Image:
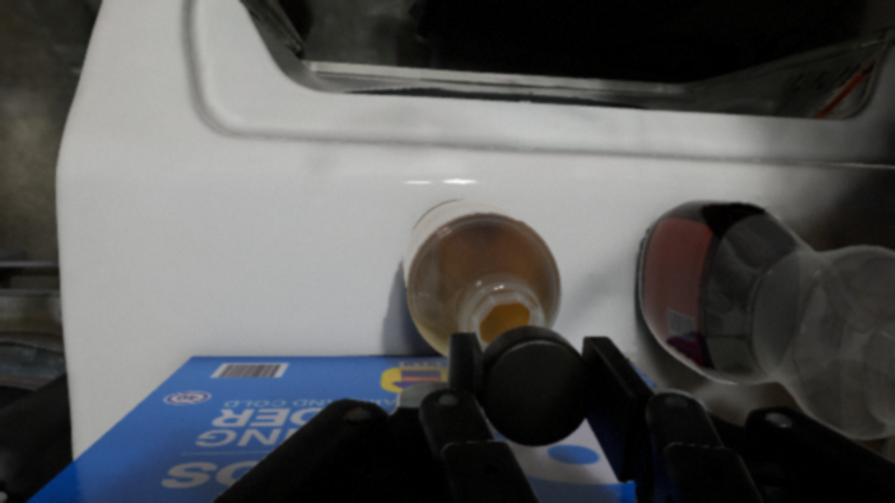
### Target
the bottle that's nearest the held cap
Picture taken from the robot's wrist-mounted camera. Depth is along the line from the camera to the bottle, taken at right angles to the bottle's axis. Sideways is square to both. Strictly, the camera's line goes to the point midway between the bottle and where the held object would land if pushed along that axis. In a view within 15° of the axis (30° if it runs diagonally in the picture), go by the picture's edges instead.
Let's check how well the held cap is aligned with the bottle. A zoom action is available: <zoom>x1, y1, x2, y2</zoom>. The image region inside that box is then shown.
<zoom>400, 220, 630, 450</zoom>
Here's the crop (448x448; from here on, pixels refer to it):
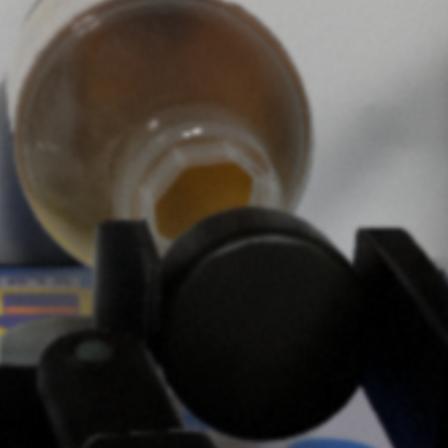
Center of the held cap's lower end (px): [250, 309]
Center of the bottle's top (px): [215, 222]
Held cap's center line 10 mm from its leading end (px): [263, 330]
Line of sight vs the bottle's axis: 19.0°
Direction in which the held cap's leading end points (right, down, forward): [-0.04, -0.07, 1.00]
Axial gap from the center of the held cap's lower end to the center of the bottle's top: 32 mm
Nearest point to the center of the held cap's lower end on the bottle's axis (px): [253, 286]
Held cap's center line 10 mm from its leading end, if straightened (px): [265, 336]

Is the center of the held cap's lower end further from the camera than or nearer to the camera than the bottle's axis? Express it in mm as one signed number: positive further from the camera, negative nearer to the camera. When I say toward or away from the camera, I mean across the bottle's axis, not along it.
3

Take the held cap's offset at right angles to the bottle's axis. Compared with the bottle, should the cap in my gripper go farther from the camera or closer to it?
It should go closer to the camera.

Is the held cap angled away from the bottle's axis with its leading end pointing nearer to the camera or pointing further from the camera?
Further
